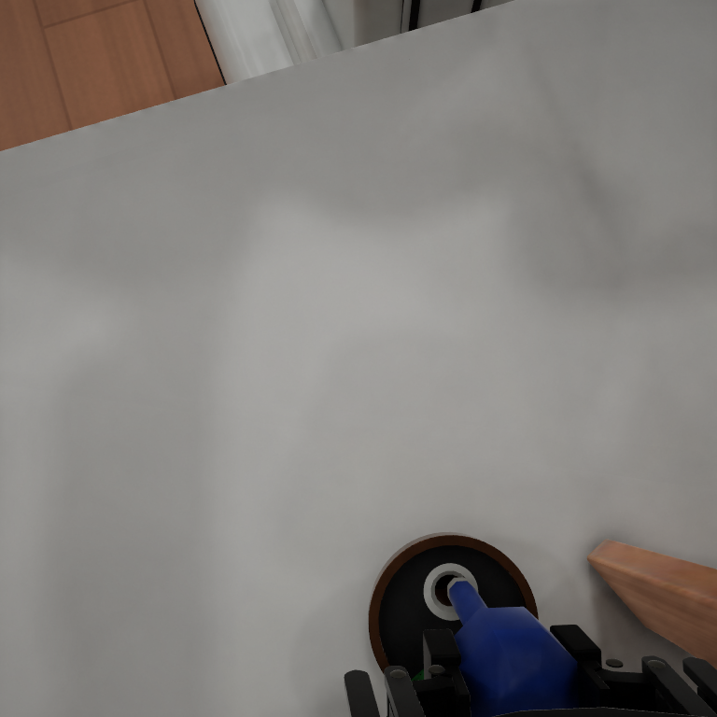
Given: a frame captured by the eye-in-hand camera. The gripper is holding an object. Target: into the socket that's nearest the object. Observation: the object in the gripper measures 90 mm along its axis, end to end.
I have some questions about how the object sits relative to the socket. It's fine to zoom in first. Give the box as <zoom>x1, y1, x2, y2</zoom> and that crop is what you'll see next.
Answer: <zoom>410, 550, 510, 650</zoom>
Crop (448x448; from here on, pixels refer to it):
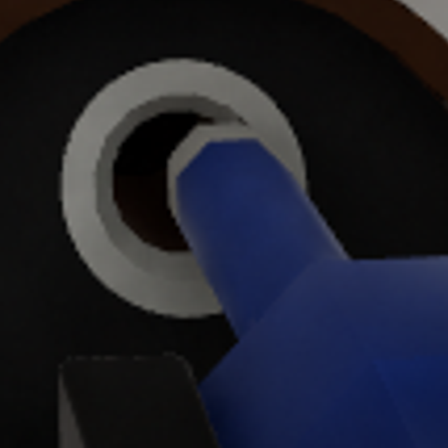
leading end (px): [218, 171]
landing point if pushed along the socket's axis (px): [215, 167]

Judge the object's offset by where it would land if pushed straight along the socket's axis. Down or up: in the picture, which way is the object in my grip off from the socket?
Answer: up
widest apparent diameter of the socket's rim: 176 px
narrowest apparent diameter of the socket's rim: 165 px

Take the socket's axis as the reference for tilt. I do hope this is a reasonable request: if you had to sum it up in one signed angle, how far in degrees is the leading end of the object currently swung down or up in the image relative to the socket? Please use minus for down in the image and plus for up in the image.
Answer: +7°

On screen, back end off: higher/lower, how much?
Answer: Lower, 7°
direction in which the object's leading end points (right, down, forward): [-0.04, 0.04, 1.00]
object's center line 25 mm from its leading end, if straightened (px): [266, 236]

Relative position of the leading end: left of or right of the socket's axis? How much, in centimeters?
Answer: 0.29 cm right

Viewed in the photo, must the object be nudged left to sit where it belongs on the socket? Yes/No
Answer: Yes

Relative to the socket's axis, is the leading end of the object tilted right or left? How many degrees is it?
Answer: 2° left

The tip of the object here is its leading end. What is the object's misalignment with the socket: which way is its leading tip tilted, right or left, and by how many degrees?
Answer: Left, 2 degrees
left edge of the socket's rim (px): [99, 187]
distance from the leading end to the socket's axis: 0.33 cm
